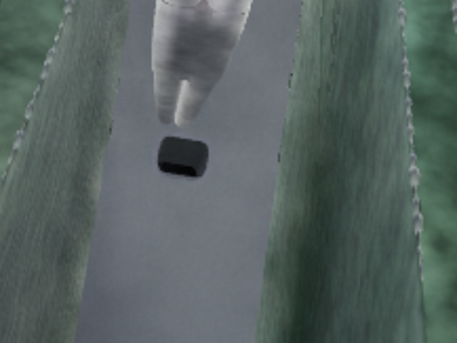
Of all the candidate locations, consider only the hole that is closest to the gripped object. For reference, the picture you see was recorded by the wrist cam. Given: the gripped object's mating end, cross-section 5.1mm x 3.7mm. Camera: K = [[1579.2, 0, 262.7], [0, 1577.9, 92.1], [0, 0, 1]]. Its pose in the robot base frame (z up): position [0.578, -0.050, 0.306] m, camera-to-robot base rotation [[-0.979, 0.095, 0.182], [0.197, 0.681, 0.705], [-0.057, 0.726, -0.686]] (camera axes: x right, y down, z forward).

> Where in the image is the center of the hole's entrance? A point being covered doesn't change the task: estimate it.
[183, 156]

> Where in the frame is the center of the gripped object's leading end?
[174, 117]

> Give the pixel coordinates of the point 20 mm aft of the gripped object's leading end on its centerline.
[190, 55]

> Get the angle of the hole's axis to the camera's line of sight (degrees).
15.4

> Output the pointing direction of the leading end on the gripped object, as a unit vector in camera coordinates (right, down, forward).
[-0.12, 0.28, 0.95]

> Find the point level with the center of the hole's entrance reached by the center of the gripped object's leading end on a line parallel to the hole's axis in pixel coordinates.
[151, 181]

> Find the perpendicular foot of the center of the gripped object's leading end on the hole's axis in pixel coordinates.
[210, 89]

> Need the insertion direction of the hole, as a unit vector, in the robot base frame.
[0.35, 0.83, -0.43]

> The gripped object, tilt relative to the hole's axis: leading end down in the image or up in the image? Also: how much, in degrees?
0.3° up

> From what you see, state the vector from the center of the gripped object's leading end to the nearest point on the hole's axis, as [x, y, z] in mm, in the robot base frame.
[-3.5, -0.2, -3.1]

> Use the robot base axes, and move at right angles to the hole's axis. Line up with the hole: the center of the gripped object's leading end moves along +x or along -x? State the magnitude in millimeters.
3.5 mm -x

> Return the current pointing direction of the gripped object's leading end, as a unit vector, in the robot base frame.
[0.32, 0.84, -0.44]

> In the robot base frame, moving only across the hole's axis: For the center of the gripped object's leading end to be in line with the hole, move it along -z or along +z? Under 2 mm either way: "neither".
-z

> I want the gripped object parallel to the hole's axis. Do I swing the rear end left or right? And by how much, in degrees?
1.6° right

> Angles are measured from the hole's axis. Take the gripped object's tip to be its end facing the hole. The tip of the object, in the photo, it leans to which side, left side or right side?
right

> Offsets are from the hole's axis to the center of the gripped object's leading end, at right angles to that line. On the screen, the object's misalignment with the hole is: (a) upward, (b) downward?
(b) downward
